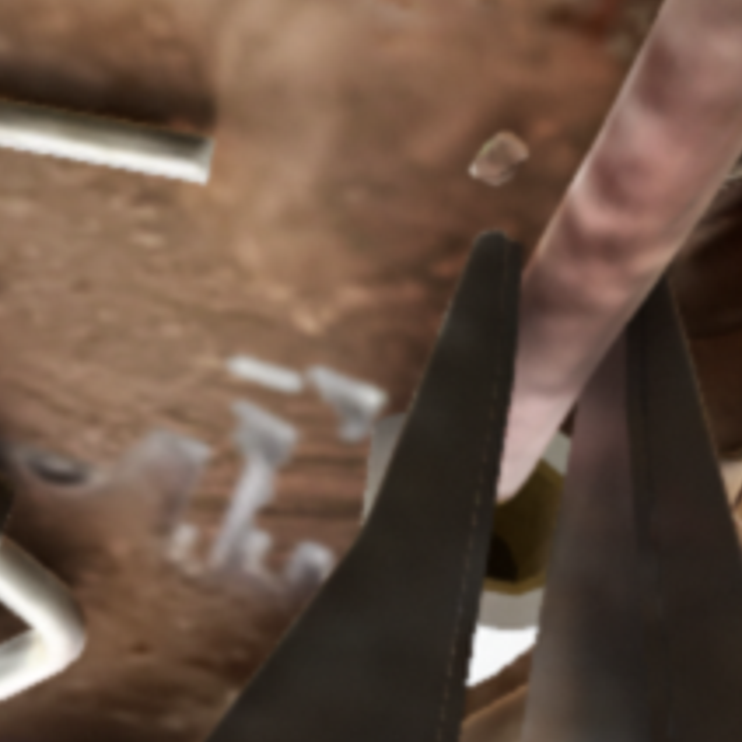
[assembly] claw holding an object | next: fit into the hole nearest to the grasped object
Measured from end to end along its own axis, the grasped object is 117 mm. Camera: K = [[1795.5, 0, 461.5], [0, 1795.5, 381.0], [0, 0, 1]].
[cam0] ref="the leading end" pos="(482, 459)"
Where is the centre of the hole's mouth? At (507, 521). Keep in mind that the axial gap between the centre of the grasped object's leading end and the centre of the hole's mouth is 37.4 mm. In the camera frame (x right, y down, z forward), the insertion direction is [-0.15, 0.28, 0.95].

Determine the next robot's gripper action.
Swing the object's tail end 4° toward the bottom of the picture, pivoting on its leading end. Move the object 9 mm right and 3 mm toward the top of the picture. Then push it straight in.

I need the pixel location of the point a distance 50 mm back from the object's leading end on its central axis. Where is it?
(636, 182)

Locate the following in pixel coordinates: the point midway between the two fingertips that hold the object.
(559, 310)

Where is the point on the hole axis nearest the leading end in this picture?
(585, 426)

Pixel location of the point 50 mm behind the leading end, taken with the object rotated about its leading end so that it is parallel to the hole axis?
(626, 240)
